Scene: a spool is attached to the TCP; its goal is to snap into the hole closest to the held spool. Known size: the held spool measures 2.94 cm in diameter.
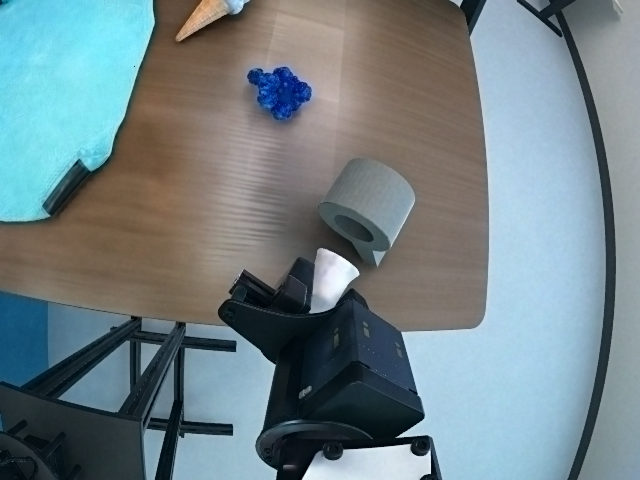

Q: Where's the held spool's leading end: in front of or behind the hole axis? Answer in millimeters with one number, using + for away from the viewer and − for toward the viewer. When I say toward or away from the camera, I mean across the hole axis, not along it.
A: -22
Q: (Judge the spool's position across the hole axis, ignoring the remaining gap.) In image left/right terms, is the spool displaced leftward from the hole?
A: No
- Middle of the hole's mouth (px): (353,228)
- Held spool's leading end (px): (338,261)
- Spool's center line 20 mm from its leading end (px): (321,289)
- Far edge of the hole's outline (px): (349,234)
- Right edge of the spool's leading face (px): (359,274)
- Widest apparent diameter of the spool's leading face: 48 px
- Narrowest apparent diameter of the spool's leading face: 10 px
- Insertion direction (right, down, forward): [0.52, -0.82, 0.25]
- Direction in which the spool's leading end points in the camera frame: [0.53, -0.82, 0.24]
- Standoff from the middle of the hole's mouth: 31 mm
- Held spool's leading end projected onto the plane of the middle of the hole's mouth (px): (363,221)
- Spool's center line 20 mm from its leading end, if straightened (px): (321,289)
